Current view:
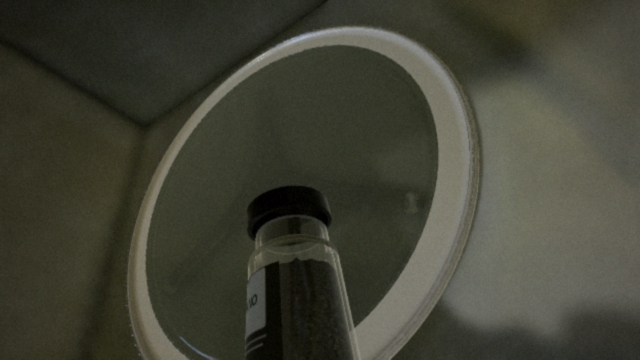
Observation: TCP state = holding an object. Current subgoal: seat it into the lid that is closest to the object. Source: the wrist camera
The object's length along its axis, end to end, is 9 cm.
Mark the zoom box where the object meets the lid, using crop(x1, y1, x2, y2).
crop(190, 120, 430, 360)
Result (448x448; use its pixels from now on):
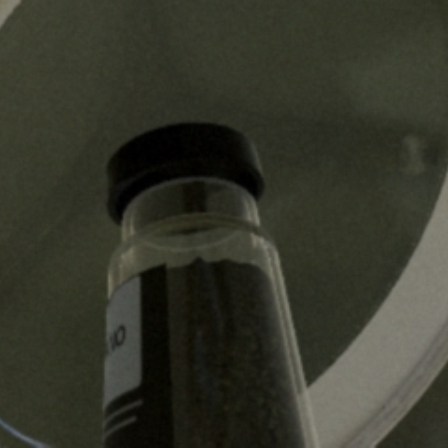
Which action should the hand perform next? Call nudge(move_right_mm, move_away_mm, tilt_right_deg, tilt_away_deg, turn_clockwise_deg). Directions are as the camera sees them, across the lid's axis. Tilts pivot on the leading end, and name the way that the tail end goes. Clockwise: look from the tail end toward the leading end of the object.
nudge(0.0, -2.4, 3, 6, 0)
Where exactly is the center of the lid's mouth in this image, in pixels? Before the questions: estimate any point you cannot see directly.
(188, 201)
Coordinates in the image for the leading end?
(190, 217)
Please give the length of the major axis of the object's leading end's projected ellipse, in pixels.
133 px
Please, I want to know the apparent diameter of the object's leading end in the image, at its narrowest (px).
73 px
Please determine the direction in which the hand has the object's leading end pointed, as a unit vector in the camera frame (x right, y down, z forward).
[-0.15, -0.71, 0.69]
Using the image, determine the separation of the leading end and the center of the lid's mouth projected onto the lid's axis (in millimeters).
4 mm
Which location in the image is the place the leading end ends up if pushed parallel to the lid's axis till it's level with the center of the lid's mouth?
(188, 205)
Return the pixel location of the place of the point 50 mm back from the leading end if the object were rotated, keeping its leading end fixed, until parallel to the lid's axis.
(222, 419)
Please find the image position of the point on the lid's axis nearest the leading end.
(190, 213)
